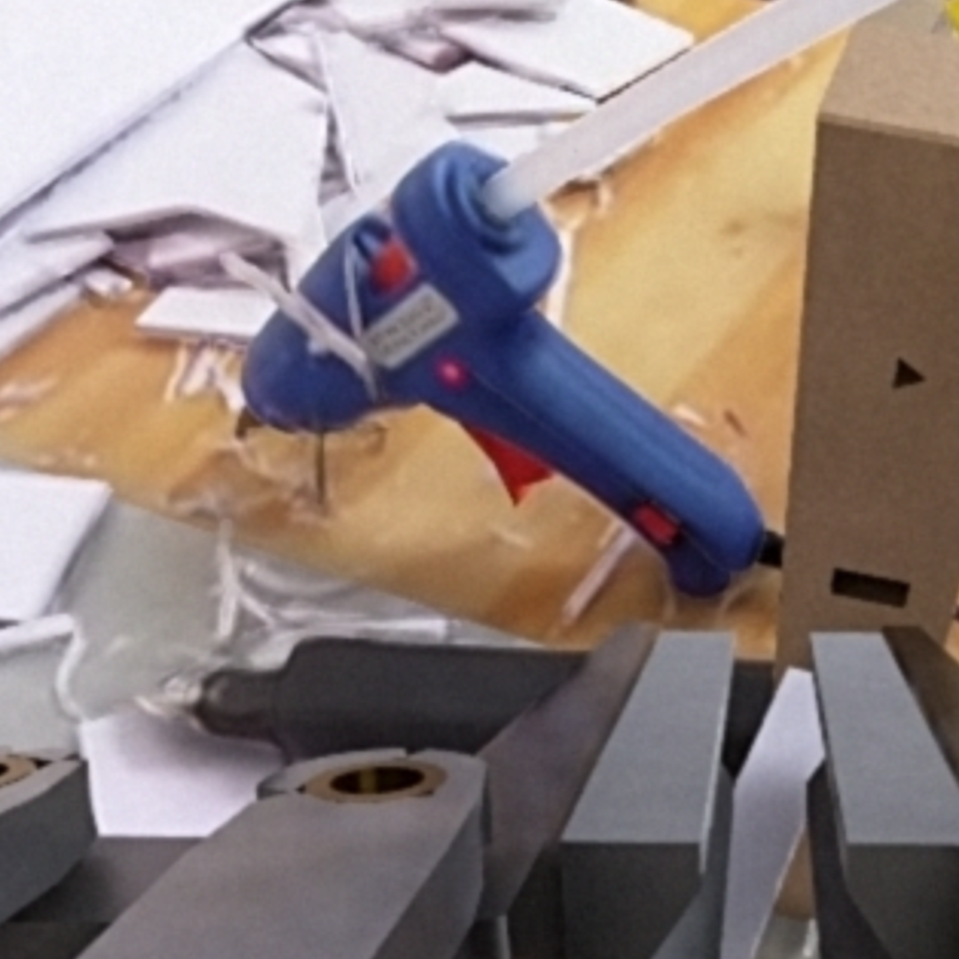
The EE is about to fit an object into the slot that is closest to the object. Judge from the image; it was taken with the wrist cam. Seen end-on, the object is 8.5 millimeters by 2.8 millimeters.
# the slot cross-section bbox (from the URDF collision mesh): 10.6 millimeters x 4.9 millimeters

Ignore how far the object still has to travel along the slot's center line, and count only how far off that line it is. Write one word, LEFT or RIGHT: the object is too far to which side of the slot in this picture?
LEFT
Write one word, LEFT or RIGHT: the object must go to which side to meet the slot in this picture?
RIGHT
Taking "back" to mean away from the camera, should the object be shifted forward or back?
back
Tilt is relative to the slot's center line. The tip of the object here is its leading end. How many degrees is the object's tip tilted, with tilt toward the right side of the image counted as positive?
6°
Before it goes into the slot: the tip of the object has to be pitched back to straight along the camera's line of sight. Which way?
Toward the lens
